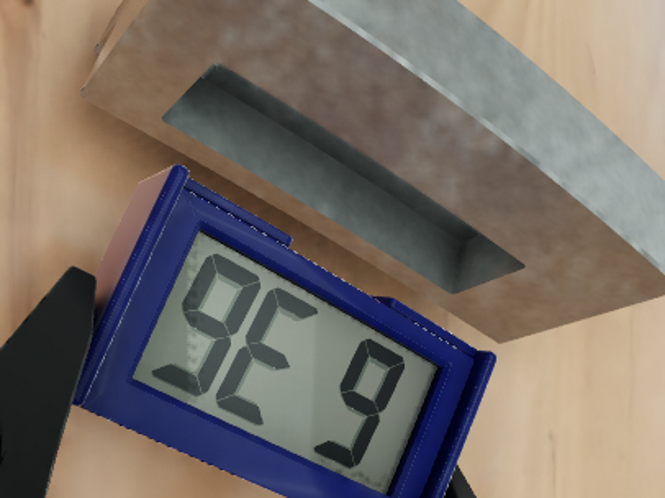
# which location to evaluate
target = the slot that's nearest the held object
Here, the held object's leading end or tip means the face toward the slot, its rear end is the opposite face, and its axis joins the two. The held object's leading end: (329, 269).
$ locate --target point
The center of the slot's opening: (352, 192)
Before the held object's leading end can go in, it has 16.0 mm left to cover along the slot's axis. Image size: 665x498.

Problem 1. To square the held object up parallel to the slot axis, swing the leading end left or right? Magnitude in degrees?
left, 7°
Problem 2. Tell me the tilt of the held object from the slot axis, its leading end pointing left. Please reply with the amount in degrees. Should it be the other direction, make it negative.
-7
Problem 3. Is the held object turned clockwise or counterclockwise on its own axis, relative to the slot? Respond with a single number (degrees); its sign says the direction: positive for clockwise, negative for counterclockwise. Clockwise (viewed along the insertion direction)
1
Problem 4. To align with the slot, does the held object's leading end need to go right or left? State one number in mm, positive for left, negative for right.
-0.3
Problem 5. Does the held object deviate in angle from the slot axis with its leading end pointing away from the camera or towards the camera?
towards
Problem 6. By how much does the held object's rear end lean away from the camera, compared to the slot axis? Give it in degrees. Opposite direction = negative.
13
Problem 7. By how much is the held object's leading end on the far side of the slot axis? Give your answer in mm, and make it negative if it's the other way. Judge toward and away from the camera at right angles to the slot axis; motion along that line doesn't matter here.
-1.8
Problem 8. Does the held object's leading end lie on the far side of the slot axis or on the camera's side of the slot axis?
camera's side
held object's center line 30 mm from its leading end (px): (250, 451)
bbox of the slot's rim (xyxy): [159, 60, 527, 295]
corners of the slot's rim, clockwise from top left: (215, 60), (527, 267), (452, 295), (159, 119)
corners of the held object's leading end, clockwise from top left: (138, 179), (177, 160), (501, 355), (437, 350)
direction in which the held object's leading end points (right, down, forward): [0.40, -0.91, 0.11]
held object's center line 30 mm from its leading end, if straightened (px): (276, 452)
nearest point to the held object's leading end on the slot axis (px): (329, 275)
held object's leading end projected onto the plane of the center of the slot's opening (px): (351, 185)
